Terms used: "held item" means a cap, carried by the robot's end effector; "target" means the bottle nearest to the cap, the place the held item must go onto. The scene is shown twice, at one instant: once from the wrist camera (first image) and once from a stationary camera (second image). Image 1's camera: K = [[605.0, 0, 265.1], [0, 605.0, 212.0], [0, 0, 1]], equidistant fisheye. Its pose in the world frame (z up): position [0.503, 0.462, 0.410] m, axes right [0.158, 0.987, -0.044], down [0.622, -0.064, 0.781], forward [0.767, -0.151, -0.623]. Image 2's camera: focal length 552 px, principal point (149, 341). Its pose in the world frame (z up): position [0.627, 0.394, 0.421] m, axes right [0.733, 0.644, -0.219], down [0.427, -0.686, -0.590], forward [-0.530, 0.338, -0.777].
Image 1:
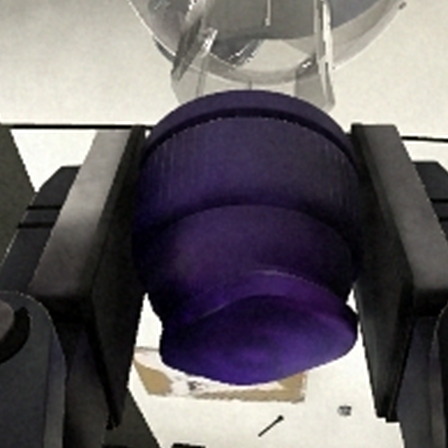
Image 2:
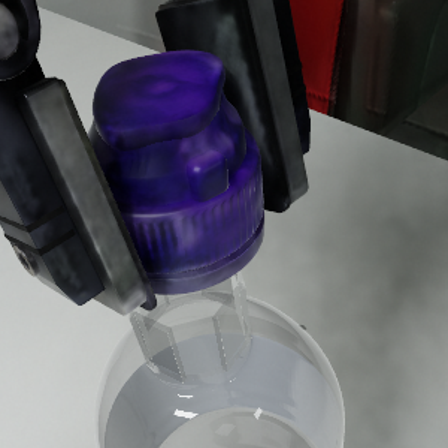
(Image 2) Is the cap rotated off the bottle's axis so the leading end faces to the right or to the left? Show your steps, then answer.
Leading end at (177, 234)
20 mm back along its center line: (161, 138)
If it were straight, that would be at (155, 142)
The difference has a component of 6.8 px to the right
At about 6.23 px/mm, that's 6.8 / 6.23 = 1.1 mm
Its tail end leans asin(1.1 / 20) = 3° that way, so its leading end points to the left
Answer: Left

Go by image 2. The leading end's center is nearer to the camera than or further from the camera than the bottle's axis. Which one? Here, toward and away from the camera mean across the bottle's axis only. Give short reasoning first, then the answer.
Image 2: leading end at (177, 234), bottle at (182, 281)
Image 1: leading end at (247, 173), bottle at (253, 93)
Let g be the gap along the axis, d the offset away from image 2's camera, and s the offset to the right in image 2
s ≈ 1.4 mm
In image 2 it looks 8.7 mm out along the axis: 0.69 g + 0.72 d - 0.01 s = 8.7
In image 1 it looks 11.7 mm out along the axis: 0.65 g - 0.68 d + 0.34 s = 11.7
Solving: g = 14.9 mm, d = -2.2 mm
Answer: Nearer

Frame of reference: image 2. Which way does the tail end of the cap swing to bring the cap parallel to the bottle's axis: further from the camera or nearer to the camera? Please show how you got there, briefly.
If it were straight, the cap would be seen about 49° from end-on
It's seen about 51° from end-on
Its tail end leans 51 - 49 = 2° further from the camera, so its leading end points nearer to the camera
Answer: Nearer
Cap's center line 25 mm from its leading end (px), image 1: (249, 325)
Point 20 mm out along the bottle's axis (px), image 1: (245, 187)
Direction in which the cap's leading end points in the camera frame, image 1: [-0.03, -0.78, 0.63]
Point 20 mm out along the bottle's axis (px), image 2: (163, 208)
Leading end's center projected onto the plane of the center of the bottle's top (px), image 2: (190, 287)
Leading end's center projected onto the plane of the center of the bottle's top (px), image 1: (253, 105)

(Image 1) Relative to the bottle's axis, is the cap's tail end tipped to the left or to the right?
Right

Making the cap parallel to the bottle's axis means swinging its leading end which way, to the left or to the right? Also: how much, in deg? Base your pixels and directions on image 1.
Right, 4°

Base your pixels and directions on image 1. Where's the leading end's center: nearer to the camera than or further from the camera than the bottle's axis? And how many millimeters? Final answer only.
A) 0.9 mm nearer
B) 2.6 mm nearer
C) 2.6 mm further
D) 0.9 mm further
C

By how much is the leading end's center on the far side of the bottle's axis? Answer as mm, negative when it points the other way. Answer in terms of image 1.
2.6
